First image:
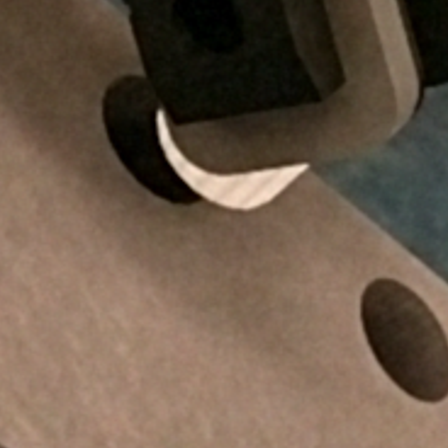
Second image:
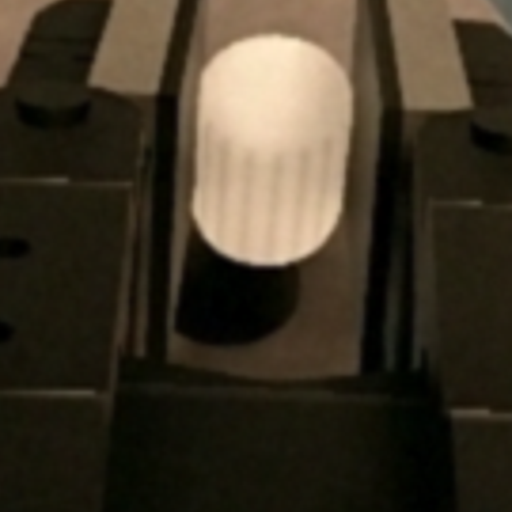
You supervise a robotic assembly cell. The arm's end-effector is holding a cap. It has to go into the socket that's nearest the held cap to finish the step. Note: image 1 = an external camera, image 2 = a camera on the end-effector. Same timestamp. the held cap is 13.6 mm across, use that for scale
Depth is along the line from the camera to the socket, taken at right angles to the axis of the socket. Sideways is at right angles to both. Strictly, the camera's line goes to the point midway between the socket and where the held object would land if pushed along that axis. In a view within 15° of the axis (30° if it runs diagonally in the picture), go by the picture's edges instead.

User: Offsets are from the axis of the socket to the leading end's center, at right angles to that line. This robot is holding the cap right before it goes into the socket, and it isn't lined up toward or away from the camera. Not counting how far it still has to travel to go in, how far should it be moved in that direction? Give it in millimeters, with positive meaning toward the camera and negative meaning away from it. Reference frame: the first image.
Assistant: -3.3 mm
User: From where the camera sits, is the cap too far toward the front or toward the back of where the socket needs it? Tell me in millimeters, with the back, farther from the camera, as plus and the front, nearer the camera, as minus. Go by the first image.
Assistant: -3.3 mm
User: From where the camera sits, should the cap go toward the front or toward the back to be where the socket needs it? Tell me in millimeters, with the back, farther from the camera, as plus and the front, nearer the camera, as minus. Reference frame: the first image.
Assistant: +3.3 mm
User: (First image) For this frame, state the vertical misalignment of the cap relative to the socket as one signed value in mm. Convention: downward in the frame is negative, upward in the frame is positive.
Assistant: -4.1 mm
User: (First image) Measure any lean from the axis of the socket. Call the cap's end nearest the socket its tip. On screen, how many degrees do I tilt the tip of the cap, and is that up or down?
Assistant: 7°, up
